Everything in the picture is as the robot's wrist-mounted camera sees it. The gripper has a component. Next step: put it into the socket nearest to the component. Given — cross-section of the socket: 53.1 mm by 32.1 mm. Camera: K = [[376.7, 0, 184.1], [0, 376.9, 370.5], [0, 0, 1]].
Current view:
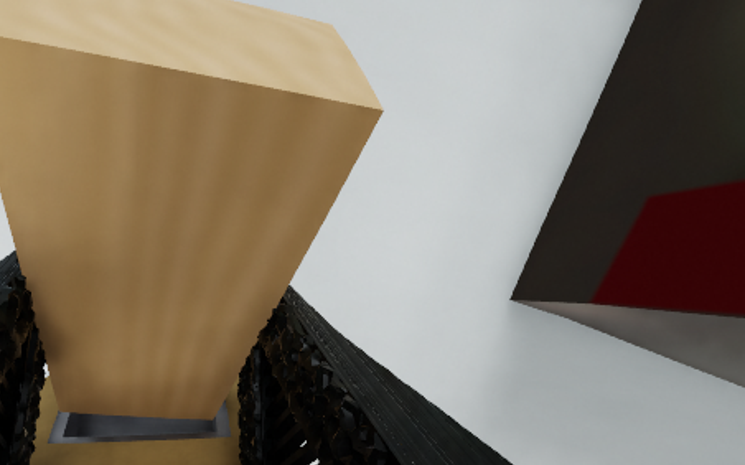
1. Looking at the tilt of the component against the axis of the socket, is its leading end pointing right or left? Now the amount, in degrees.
left, 7°
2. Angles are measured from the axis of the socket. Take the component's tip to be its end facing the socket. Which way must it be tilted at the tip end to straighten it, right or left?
right
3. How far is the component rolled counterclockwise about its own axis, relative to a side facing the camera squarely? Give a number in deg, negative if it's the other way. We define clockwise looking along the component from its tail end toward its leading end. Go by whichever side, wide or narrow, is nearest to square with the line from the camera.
4
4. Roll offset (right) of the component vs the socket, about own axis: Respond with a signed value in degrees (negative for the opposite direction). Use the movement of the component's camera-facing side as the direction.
1
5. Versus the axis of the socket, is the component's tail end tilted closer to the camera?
yes
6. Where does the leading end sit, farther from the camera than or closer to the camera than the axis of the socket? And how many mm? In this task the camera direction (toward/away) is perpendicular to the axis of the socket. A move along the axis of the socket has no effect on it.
farther, 0.1 mm
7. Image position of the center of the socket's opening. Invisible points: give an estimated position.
(142, 404)
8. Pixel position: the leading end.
(140, 378)
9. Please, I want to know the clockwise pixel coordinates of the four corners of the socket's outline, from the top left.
(80, 381), (210, 377), (217, 432), (61, 437)
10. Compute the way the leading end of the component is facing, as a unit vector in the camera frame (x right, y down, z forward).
[-0.16, 0.52, 0.84]
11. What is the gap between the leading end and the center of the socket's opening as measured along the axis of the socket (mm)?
12.3 mm
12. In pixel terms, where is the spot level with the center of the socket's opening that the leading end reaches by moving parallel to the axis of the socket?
(143, 404)
